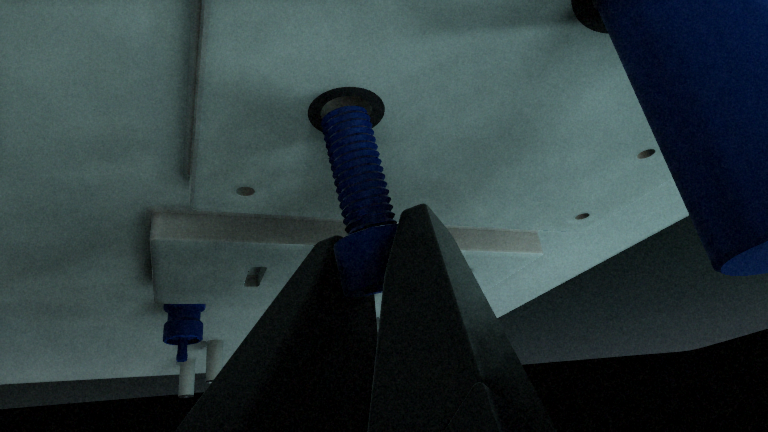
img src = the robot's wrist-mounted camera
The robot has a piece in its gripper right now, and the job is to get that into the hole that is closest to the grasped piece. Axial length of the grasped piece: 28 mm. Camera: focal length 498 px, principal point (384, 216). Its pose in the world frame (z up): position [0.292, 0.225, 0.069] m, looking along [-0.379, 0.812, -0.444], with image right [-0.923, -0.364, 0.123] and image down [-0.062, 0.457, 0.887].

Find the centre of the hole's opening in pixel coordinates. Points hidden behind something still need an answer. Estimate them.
(346, 113)

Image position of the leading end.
(344, 118)

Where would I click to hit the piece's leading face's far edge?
(345, 129)

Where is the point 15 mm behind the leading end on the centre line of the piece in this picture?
(365, 203)

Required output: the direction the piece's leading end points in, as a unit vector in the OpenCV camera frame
[-0.24, -0.94, 0.25]

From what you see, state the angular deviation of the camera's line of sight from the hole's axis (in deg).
51.6°

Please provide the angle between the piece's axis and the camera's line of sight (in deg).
63.9°

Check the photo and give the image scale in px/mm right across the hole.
5.9

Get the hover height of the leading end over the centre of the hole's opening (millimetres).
2.8 mm

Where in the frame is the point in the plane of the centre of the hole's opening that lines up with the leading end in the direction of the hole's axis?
(343, 104)

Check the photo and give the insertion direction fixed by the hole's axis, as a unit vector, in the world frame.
[0.00, 0.00, -1.00]

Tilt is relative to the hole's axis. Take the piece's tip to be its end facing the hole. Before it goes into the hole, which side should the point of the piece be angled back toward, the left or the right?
It should be angled back toward the right.

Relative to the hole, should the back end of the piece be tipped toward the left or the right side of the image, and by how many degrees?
Toward the left side, 6.7 degrees

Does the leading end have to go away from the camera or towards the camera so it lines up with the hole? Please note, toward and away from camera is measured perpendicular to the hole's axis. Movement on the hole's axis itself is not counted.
away

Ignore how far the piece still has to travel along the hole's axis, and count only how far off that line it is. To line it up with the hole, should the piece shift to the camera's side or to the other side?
the other side

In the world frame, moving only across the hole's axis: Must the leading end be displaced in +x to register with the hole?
no

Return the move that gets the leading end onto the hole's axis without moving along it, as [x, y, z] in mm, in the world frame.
[-1.2, 2.0, 0.0]

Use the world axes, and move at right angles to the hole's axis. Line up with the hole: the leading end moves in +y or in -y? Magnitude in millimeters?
+y, 2.0 mm

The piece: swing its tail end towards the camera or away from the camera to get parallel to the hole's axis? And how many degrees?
towards, 11.6°

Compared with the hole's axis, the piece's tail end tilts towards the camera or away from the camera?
away

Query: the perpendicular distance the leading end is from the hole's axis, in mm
2.3 mm
